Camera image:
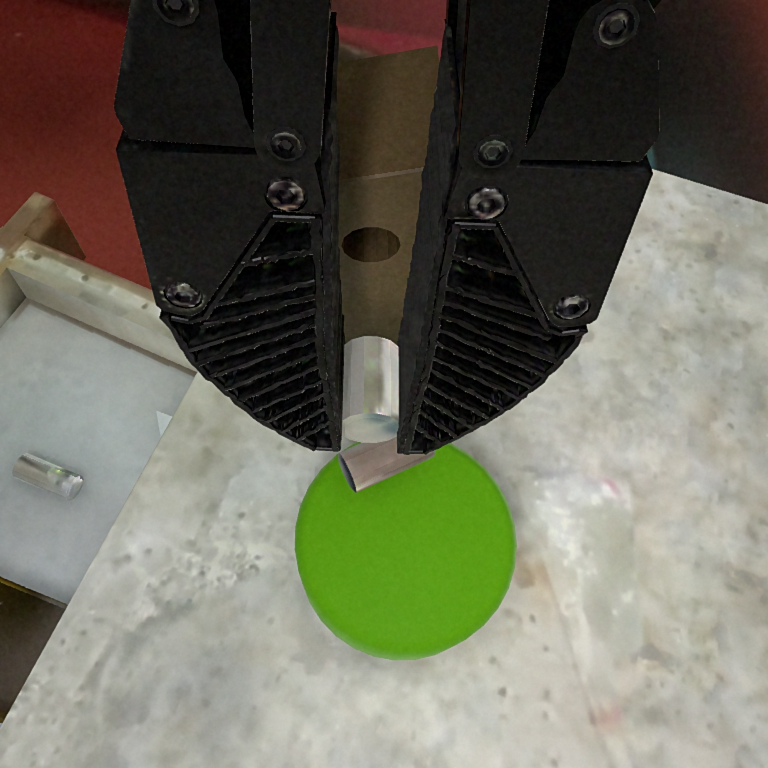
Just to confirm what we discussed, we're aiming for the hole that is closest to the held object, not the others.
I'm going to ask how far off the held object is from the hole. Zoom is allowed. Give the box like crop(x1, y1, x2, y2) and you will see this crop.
crop(190, 190, 500, 500)
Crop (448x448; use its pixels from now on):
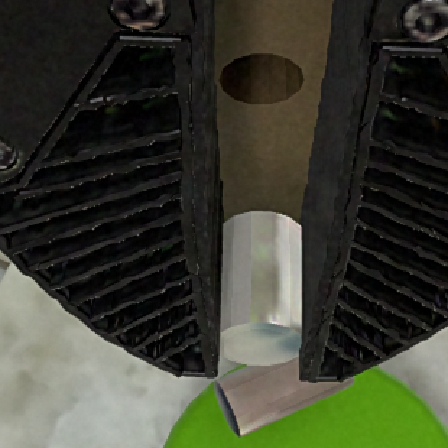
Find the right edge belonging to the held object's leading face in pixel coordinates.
[304, 233]
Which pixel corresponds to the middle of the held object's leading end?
[260, 234]
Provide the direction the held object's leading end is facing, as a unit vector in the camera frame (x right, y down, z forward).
[0.00, -0.85, 0.53]
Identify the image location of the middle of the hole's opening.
[261, 80]
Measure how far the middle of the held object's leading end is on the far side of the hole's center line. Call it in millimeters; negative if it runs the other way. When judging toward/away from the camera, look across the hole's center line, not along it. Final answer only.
2.5
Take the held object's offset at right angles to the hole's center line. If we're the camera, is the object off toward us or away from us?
away from us
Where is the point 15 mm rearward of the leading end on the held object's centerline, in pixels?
[260, 320]
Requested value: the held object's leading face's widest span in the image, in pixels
86 px
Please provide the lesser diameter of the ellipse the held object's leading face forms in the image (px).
48 px
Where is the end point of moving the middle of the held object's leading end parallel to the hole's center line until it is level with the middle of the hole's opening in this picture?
[257, 89]
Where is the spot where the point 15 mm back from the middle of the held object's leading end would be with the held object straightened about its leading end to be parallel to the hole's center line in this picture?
[263, 326]
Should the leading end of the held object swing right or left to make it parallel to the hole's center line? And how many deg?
Left, 1°
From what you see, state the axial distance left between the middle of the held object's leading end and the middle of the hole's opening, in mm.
26.4 mm
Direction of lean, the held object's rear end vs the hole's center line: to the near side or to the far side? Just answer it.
Near side
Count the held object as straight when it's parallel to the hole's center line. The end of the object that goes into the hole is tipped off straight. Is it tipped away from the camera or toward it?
away
